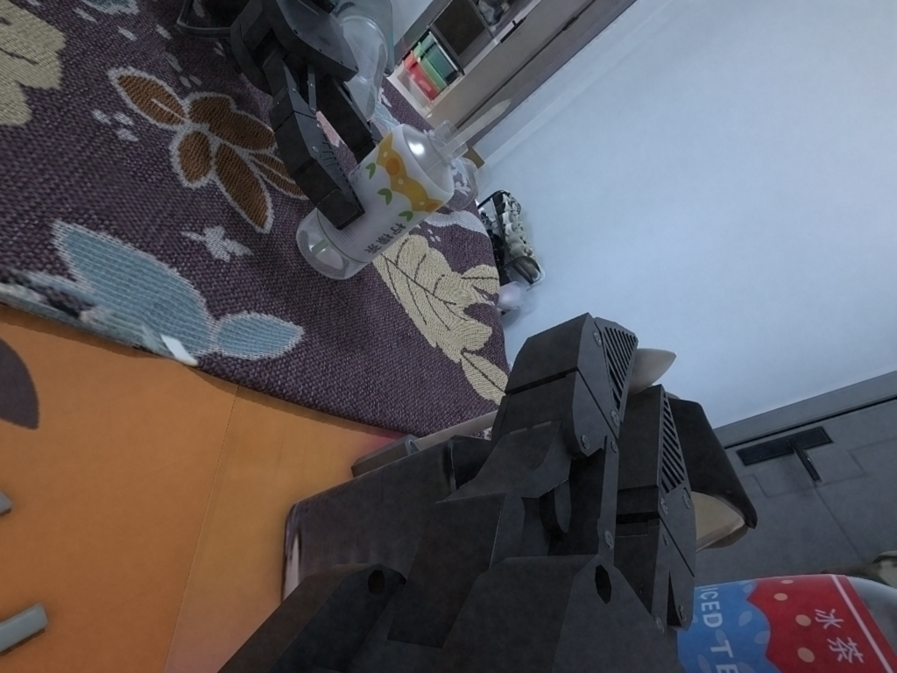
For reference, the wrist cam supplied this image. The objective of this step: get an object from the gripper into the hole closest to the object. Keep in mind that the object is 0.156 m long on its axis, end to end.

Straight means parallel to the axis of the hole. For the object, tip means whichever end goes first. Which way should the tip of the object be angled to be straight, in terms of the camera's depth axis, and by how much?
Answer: Toward the camera, 4°
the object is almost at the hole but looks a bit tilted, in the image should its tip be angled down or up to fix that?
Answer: its tip should be angled down.
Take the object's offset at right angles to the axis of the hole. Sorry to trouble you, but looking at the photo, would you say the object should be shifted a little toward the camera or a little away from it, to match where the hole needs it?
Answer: away
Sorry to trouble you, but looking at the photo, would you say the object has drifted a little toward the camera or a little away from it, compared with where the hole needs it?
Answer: toward
